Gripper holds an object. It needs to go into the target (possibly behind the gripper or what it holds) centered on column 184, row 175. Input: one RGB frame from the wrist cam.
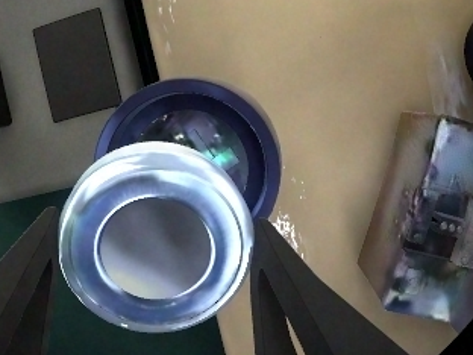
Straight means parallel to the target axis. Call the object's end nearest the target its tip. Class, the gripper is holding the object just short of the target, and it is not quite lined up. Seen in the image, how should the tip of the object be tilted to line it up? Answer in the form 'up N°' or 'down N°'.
down 6°

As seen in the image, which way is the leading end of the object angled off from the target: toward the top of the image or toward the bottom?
top

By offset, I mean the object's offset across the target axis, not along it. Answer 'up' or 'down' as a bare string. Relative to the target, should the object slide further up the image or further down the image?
up

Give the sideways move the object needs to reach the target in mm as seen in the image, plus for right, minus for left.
+6 mm

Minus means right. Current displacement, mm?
6 mm

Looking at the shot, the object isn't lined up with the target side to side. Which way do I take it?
Right

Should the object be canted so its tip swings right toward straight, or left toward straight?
Right
